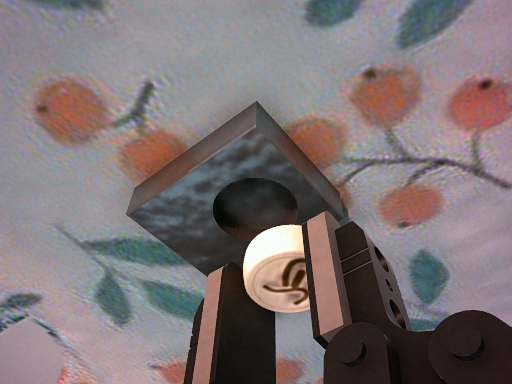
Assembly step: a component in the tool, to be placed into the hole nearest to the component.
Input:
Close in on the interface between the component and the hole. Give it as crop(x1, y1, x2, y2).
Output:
crop(130, 40, 420, 330)
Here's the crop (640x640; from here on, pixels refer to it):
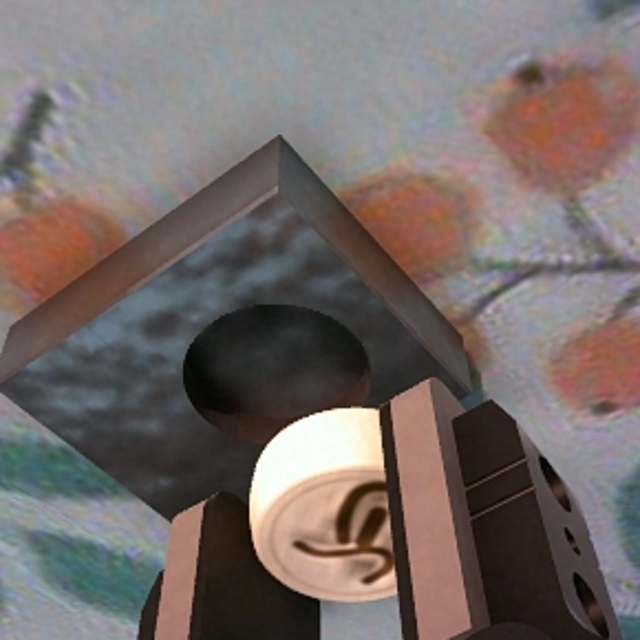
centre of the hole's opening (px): x=276, y=378
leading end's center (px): x=350, y=478
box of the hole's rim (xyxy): [182, 304, 371, 445]
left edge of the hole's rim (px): x=182, y=379
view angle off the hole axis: 41.6 degrees
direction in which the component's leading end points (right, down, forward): [0.00, -0.60, 0.80]
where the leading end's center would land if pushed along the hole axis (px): x=344, y=351
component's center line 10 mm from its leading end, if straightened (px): x=354, y=540
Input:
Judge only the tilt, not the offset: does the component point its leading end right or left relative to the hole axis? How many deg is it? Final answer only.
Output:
0.9 degrees left
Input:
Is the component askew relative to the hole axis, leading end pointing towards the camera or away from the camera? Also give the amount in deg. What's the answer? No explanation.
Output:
2.4 degrees away
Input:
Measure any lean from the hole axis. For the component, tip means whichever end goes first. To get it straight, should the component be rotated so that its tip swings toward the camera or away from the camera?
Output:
Toward the camera
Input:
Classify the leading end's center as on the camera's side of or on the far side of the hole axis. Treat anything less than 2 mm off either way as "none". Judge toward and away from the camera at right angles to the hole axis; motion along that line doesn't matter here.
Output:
camera's side
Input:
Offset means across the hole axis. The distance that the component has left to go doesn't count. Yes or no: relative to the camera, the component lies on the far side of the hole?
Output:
No
